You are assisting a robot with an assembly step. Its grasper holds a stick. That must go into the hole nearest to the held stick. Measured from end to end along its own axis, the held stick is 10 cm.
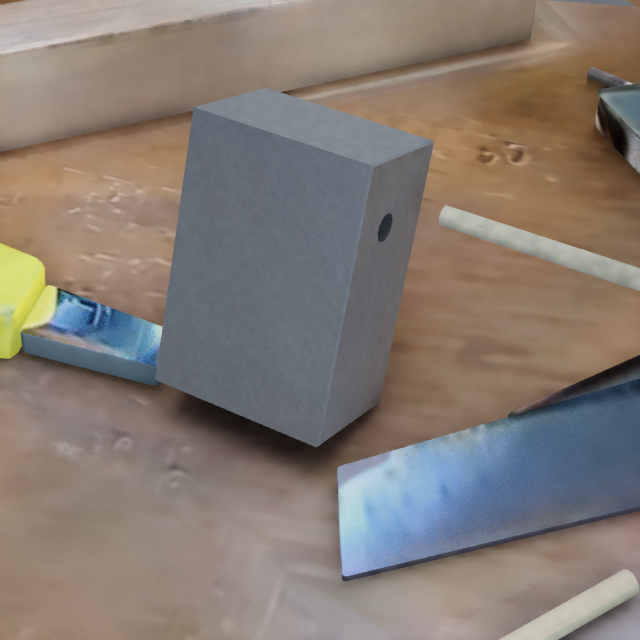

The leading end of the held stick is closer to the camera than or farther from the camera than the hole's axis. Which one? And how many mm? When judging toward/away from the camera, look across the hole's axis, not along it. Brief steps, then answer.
Leading end at [443, 215], hole at [385, 227]
Gap along the axis ≈ 12.8 mm
Pushed straight in, it lands at [394, 198]
Its miss has a component of 0.8 px closer to the camera
Scale that way ≈ 1.57 px/mm
Offset = 0.8 / 1.57 = 0.5 mm
So: 0.5 mm closer

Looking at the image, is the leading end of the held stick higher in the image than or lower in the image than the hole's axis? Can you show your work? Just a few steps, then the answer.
Leading end at [443, 215], hole at [385, 227]
Gap along the axis ≈ 12.8 mm
Pushed straight in, it lands at [394, 198]
Its miss has a component of 30.3 px up in the image
Scale that way ≈ 4.28 px/mm
Offset = 30.3 / 4.28 = 7.1 mm
So: higher

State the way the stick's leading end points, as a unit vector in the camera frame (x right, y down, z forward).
[-0.86, -0.32, 0.39]
